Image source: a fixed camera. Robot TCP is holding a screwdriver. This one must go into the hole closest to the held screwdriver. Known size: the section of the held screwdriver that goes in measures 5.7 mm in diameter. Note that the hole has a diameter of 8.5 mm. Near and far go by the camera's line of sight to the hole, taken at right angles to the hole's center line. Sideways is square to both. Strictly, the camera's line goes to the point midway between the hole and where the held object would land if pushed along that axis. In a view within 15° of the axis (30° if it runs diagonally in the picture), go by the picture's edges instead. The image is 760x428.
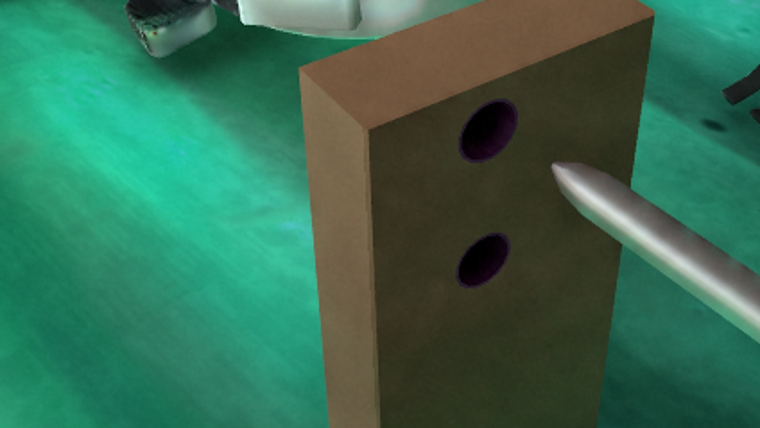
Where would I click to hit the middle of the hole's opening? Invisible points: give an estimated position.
(488, 131)

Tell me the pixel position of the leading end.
(554, 166)

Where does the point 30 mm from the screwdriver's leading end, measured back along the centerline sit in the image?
(736, 293)

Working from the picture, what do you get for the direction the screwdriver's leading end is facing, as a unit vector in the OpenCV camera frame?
[-0.55, -0.44, 0.71]

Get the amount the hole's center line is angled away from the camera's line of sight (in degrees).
51°

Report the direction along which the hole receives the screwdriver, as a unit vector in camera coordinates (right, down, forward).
[-0.56, -0.51, 0.65]

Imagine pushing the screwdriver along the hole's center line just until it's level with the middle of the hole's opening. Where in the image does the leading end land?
(503, 124)

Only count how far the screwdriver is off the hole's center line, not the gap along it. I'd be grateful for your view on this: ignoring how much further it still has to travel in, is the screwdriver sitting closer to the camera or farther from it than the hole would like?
farther

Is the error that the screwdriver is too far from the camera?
Yes

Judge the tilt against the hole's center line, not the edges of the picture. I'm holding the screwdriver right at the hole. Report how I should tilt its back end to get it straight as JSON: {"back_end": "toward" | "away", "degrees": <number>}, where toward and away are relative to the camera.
{"back_end": "away", "degrees": 5}

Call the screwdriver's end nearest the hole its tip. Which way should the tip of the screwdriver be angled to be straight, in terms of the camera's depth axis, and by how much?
Toward the camera, 5°

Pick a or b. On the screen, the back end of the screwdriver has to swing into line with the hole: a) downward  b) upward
a
